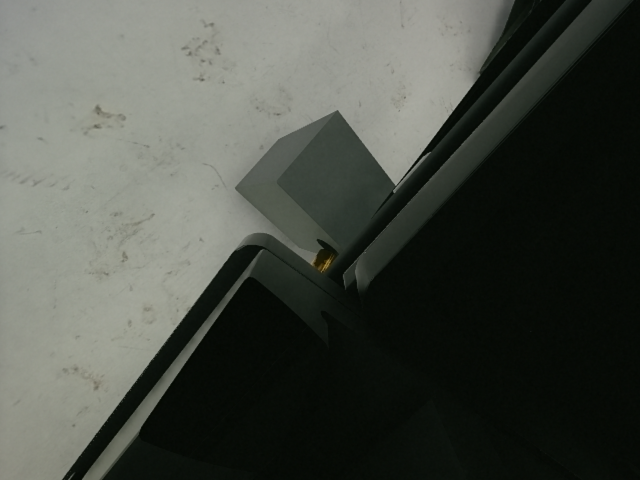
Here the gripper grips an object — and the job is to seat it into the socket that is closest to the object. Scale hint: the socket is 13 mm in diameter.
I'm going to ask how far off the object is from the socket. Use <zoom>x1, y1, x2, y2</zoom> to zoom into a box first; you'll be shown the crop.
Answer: <zoom>290, 200, 390, 300</zoom>
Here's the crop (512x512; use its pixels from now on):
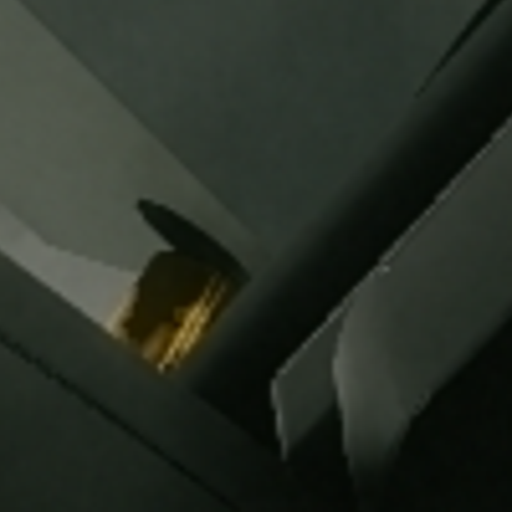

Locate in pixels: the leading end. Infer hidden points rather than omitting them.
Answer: (203, 284)

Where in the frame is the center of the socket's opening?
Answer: (195, 245)

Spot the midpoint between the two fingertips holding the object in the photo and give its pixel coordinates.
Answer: (150, 492)

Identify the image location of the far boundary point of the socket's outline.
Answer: (186, 258)

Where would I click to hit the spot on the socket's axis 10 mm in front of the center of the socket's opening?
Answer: (127, 334)

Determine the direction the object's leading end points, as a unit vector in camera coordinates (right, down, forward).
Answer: [0.47, -0.75, 0.46]

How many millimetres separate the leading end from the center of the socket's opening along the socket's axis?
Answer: 3 mm

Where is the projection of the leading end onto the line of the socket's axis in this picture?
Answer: (176, 269)

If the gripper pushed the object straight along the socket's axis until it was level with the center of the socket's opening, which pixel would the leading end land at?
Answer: (221, 259)

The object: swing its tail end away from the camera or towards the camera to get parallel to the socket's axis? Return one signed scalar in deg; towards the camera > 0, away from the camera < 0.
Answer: -14

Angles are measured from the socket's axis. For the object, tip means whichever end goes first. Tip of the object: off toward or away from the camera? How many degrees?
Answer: Away, 14°

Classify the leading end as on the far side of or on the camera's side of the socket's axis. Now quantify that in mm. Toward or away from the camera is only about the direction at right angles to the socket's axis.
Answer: camera's side, 2 mm

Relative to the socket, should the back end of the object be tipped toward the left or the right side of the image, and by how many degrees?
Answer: Toward the left side, 5 degrees
